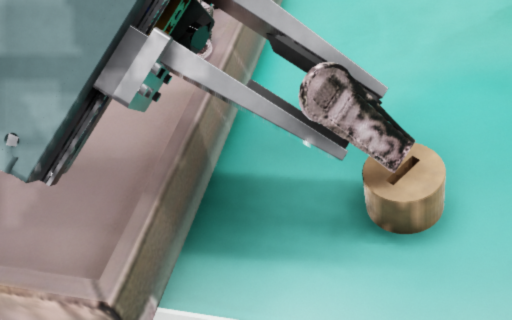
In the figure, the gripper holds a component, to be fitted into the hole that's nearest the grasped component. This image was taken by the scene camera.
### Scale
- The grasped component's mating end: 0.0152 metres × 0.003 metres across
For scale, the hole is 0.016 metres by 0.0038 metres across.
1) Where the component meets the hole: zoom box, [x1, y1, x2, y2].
[280, 20, 490, 230]
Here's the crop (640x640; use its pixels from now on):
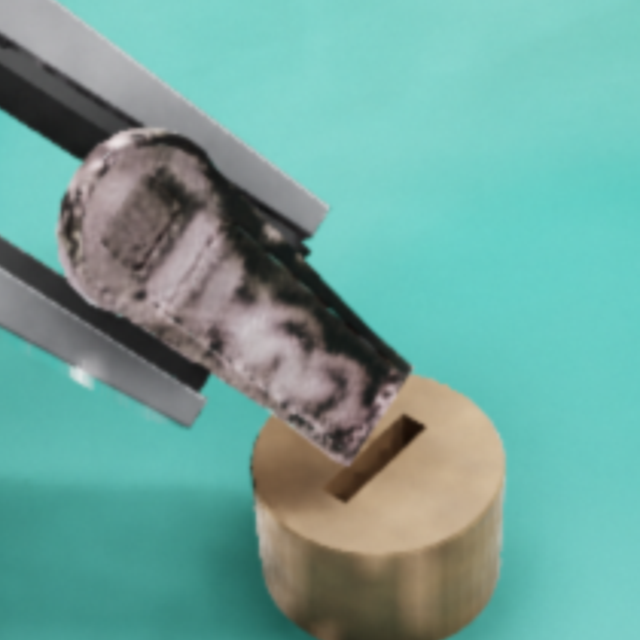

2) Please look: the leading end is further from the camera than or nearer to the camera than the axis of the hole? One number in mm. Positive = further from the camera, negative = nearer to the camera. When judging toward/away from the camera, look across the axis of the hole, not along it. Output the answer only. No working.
1

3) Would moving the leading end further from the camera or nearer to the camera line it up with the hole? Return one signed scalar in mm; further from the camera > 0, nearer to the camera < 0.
-1

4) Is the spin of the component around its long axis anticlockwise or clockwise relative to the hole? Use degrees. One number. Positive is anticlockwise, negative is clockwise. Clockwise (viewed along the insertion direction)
-3.4

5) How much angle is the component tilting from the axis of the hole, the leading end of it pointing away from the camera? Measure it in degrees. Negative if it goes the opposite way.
10.5

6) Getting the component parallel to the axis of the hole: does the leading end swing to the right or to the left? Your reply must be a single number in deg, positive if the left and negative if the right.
29.9

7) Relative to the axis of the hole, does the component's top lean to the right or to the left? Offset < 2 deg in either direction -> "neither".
Left

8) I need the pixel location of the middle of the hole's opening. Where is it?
(374, 457)

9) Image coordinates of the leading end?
(374, 414)

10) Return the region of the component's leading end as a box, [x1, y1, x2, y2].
[333, 360, 416, 468]

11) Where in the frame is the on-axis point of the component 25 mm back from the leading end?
(256, 317)

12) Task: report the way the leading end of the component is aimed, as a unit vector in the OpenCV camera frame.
[0.70, 0.43, 0.57]

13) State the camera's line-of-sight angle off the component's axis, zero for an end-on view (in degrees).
42.6

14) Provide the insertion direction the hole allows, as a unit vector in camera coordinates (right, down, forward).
[0.23, 0.67, 0.71]

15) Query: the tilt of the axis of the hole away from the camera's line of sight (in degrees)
40.8

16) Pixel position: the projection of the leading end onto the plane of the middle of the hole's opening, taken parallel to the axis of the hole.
(375, 454)
